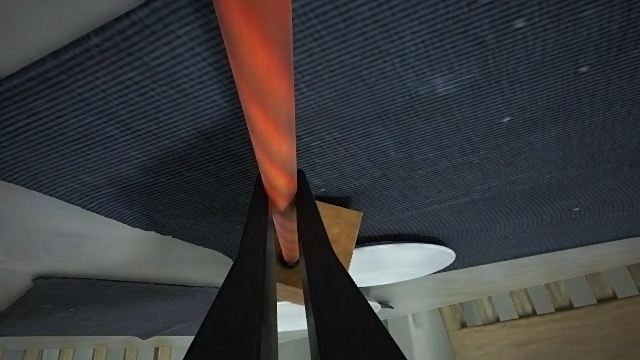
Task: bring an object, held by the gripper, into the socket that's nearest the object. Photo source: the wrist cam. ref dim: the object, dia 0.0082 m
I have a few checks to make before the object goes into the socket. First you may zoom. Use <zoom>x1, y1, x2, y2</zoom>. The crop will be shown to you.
<zoom>250, 210, 350, 310</zoom>
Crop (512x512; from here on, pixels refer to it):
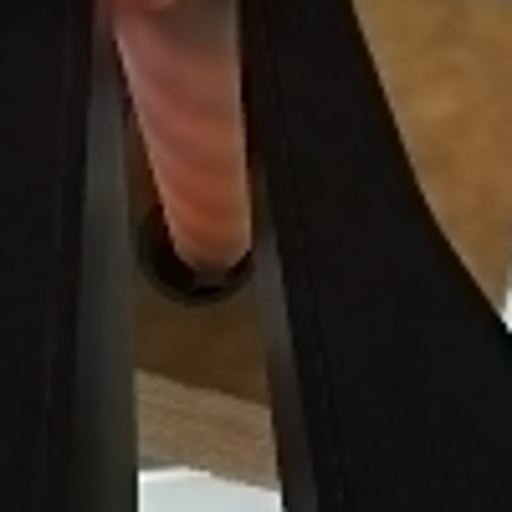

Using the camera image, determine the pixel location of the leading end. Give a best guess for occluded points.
x=212, y=231

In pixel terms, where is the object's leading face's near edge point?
x=217, y=272

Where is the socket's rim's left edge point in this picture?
x=147, y=252

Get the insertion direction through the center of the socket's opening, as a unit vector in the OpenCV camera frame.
[-0.02, 0.42, 0.91]

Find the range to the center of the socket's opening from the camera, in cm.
24.6 cm

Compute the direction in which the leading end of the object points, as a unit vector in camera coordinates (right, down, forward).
[-0.04, 0.29, 0.96]

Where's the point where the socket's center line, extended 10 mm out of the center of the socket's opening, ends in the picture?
x=194, y=218

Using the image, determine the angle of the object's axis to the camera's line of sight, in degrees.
8

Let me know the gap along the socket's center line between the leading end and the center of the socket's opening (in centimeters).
0.36

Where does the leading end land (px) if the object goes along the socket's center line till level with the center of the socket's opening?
x=213, y=241

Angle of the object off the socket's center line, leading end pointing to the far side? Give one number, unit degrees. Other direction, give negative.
8

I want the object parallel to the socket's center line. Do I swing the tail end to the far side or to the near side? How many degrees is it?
8 deg to the far side

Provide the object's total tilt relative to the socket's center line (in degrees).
8
